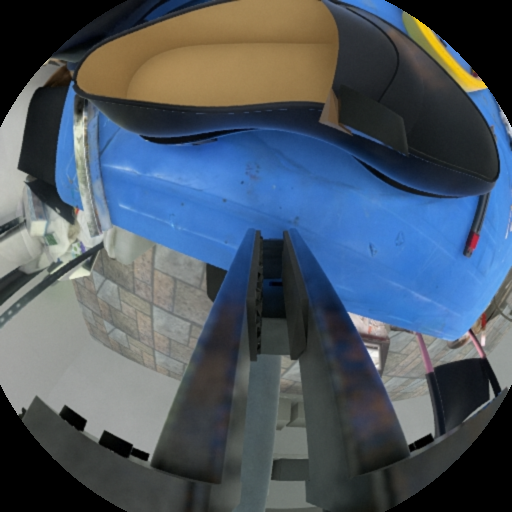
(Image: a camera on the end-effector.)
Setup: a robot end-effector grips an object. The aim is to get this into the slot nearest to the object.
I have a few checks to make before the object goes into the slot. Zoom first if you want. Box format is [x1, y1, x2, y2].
[210, 220, 310, 320]
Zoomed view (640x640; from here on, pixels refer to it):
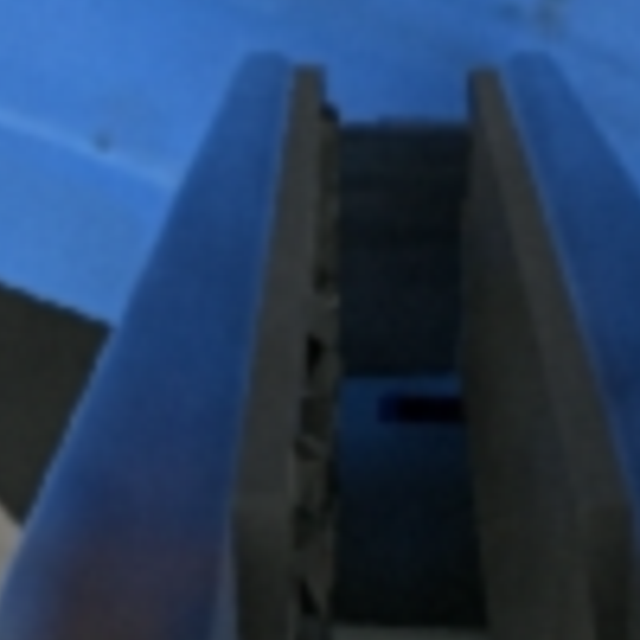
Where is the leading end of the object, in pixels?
(397, 377)
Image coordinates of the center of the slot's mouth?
(471, 410)
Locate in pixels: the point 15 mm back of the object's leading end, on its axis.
(402, 192)
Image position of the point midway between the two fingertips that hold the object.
(397, 223)
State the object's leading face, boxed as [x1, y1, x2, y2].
[328, 371, 465, 383]
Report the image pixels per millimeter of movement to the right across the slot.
13.3
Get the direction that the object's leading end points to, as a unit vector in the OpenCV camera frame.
[0.01, 0.90, 0.44]
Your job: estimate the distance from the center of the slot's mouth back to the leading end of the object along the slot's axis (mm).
2.9
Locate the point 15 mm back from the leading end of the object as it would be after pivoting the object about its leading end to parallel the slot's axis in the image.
(401, 192)
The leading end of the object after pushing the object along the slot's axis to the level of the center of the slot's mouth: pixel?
(396, 409)
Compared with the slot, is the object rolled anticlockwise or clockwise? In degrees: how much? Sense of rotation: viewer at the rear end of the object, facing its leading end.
10.0° anticlockwise
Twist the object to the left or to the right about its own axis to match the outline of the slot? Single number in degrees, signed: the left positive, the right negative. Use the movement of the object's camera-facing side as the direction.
10.0
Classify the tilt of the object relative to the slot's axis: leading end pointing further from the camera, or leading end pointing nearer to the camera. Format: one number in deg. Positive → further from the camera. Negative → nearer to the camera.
-0.4
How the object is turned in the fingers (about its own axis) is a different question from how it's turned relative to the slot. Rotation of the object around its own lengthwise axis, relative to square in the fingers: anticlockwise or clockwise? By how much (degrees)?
6.1° anticlockwise
